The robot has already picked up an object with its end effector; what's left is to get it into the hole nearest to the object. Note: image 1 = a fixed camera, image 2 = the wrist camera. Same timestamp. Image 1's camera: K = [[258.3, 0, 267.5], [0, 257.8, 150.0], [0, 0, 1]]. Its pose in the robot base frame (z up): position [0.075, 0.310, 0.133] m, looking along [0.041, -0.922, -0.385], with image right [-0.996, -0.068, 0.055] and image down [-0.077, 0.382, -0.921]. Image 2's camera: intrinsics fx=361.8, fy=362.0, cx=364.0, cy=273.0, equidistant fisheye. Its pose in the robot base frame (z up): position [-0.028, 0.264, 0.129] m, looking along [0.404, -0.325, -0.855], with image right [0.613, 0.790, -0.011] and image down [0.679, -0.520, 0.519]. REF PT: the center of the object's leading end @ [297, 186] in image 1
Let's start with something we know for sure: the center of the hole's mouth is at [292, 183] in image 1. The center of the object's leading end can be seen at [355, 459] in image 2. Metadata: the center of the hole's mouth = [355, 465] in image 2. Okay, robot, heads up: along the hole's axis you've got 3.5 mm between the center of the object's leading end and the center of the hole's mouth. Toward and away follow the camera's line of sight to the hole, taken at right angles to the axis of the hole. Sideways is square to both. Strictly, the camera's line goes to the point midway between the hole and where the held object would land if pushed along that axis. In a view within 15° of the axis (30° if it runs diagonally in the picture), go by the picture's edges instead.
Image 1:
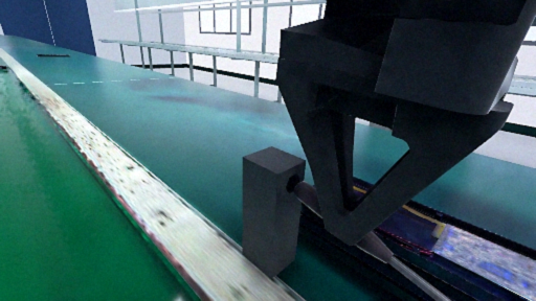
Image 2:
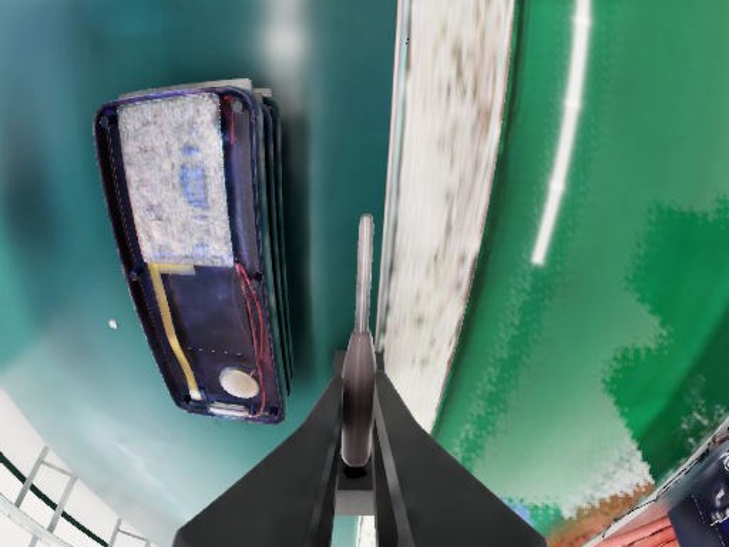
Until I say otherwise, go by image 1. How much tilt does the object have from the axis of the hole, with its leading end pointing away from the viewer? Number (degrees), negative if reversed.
-8
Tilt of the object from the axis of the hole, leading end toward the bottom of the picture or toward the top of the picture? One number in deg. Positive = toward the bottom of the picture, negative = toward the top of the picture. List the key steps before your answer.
Leading end at [297, 186]
50 mm back along its center line: [383, 253]
If it were straight, that would be at [392, 234]
The difference has a component of 22.1 px toward the bottom of the picture
At about 2.37 px/mm, that's 22.1 / 2.37 = 9.3 mm
Its tail end leans asin(9.3 / 50) = 11° that way, so its leading end points toward the top of the picture
So: -11
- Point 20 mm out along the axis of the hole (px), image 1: [324, 199]
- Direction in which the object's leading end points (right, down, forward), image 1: [-0.68, -0.51, 0.52]
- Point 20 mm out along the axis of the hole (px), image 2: [356, 437]
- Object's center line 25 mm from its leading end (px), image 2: [358, 408]
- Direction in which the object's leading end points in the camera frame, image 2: [-0.05, 0.95, 0.31]
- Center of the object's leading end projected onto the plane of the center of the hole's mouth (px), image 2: [355, 464]
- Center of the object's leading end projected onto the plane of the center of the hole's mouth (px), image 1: [292, 184]
